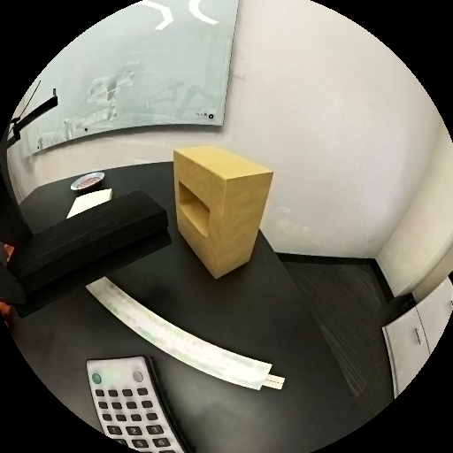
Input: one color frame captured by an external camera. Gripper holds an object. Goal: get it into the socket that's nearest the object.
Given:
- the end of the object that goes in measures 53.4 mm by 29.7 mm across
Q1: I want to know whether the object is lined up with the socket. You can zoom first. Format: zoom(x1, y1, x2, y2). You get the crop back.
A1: zoom(0, 80, 270, 350)
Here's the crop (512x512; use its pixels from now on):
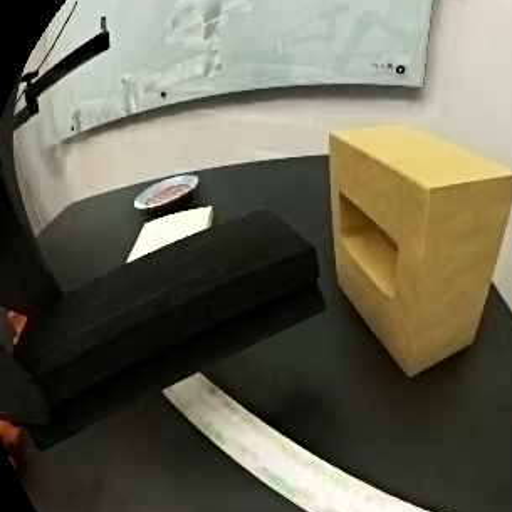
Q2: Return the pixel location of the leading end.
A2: (294, 255)
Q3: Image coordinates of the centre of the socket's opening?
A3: (364, 243)
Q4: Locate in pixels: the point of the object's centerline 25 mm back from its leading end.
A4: (237, 278)
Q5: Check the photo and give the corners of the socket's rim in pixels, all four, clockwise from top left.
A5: (338, 189), (398, 242), (394, 306), (341, 243)
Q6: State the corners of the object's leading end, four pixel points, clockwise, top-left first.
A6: (268, 205), (318, 245), (331, 318), (280, 262)
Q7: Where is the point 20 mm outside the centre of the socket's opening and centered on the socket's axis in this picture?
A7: (323, 255)
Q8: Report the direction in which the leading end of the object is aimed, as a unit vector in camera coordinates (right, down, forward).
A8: [0.72, -0.36, 0.59]
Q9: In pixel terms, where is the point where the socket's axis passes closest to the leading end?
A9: (294, 264)
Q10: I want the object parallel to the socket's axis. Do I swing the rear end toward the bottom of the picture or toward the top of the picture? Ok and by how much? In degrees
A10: 3 deg up
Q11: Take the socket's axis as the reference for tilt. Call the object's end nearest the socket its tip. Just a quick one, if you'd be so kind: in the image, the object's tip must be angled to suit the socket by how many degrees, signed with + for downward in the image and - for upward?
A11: +3°
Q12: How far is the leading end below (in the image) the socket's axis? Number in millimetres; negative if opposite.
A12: -4
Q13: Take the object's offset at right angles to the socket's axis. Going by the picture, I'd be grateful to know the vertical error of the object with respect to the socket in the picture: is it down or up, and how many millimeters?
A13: Up, 4 mm
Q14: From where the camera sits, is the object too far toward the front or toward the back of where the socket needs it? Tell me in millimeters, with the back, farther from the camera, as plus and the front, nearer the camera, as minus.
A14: -8 mm
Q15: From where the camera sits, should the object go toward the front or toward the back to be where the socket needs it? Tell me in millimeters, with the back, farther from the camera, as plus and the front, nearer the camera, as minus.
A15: +8 mm
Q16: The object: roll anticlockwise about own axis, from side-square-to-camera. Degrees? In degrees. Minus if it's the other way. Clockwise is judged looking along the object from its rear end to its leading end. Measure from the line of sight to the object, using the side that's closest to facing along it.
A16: -28
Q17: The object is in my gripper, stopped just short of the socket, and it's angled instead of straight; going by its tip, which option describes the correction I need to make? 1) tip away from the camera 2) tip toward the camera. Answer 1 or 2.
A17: 2
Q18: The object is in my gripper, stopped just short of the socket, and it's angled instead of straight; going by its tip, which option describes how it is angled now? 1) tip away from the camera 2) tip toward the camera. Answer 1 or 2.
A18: 1
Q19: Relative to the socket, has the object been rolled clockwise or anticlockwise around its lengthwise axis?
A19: anticlockwise
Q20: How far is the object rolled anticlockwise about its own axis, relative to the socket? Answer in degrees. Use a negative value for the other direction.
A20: 7
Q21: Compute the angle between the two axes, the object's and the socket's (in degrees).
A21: 7
